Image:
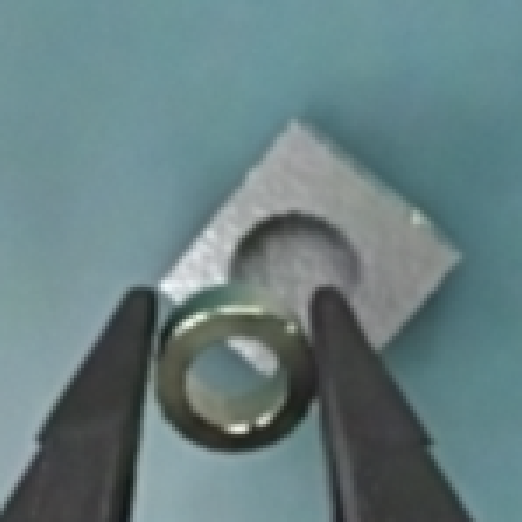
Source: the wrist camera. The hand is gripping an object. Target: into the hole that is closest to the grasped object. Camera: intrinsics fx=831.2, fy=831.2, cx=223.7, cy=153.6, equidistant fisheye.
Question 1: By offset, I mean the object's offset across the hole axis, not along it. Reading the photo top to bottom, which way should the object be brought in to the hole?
Toward the top

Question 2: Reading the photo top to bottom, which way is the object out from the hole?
Toward the bottom

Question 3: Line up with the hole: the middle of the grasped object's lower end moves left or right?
Right

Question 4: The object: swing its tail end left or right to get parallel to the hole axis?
Left

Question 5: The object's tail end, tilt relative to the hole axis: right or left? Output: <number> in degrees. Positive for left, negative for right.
-9.6

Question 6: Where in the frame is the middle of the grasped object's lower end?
[232, 353]

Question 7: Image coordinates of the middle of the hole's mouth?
[293, 278]

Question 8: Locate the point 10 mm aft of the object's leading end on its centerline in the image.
[235, 379]

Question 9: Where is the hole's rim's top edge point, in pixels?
[294, 211]

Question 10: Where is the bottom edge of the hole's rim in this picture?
[292, 342]

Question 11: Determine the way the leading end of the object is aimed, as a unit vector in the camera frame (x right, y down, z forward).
[-0.03, -0.17, 0.98]

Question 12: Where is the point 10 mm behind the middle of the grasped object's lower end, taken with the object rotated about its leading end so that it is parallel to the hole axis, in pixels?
[224, 373]

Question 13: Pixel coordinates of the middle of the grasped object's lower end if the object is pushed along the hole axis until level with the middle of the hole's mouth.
[253, 302]
